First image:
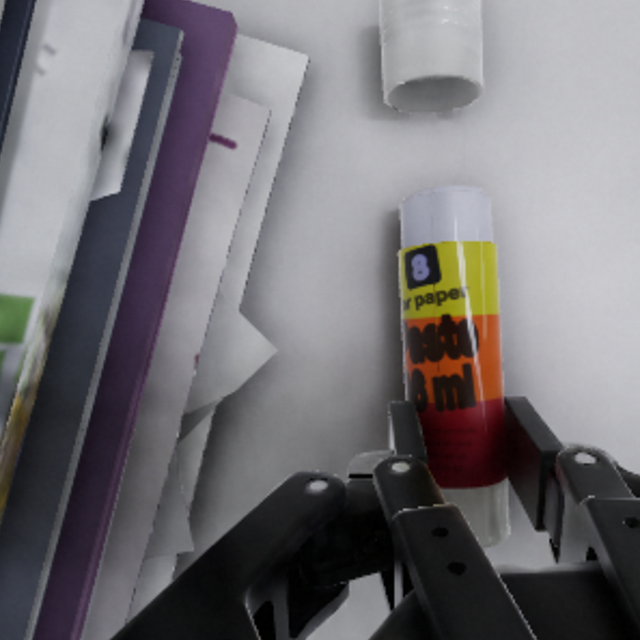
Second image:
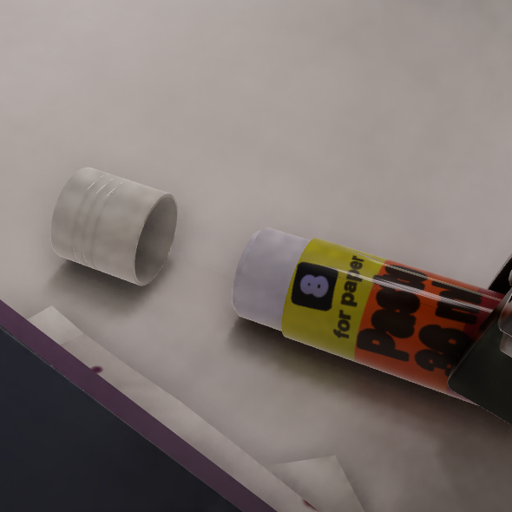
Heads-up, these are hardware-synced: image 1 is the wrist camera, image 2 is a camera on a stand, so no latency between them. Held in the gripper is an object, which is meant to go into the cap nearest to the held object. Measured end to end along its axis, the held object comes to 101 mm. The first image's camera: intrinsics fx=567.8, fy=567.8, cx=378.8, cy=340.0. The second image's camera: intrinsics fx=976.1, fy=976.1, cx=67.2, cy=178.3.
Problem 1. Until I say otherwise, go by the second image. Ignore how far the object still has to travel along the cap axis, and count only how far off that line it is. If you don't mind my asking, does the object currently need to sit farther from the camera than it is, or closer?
closer

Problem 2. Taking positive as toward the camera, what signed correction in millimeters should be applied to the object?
+3.0 mm

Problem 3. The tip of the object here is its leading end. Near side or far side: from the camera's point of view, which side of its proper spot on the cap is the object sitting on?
Far side
